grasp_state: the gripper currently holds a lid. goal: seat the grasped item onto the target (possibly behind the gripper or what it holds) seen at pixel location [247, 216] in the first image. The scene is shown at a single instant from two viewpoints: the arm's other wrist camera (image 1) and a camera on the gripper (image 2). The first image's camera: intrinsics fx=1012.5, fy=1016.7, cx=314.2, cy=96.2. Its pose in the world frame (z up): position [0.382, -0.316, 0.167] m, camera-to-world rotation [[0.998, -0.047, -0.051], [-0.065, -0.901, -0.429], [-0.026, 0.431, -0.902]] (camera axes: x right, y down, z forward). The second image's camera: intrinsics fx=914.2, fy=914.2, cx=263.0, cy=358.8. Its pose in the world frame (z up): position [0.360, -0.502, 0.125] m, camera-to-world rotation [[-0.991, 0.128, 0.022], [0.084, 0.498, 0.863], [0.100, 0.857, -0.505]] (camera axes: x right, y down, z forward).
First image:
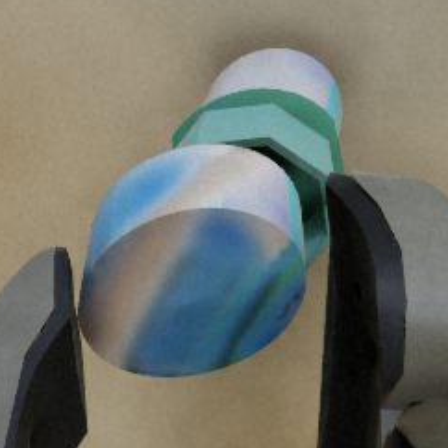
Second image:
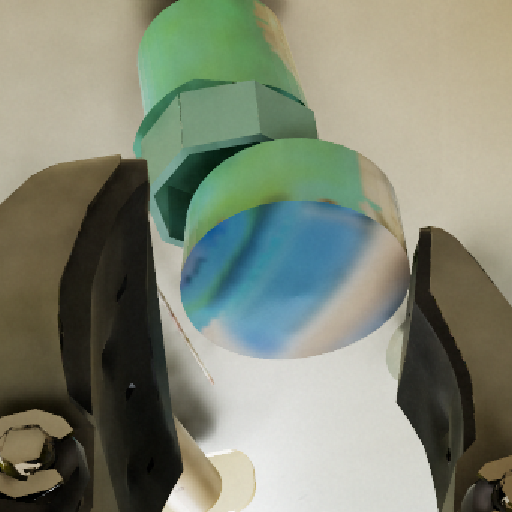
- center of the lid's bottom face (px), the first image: [195, 229]
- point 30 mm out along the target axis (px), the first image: [226, 346]
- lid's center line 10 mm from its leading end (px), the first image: [196, 278]
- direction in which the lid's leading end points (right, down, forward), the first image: [-0.11, -0.58, 0.81]
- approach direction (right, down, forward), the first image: [0.03, -0.43, 0.90]
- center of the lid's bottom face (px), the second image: [290, 226]
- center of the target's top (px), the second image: [238, 204]
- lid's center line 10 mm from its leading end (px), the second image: [289, 274]
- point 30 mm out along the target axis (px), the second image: [258, 380]
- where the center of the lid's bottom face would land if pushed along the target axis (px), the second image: [287, 202]
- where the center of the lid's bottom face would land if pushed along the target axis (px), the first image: [199, 212]
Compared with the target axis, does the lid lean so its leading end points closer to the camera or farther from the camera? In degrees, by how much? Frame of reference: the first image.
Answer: closer, 8°
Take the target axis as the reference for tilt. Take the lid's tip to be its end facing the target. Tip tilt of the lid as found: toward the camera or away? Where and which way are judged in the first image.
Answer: As found, the tip is tilted 8° toward the camera.
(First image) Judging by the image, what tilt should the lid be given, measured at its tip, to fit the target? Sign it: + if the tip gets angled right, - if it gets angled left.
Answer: 10°
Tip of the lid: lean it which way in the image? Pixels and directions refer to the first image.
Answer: Right
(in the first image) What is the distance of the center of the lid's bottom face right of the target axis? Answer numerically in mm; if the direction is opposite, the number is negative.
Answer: -7.2
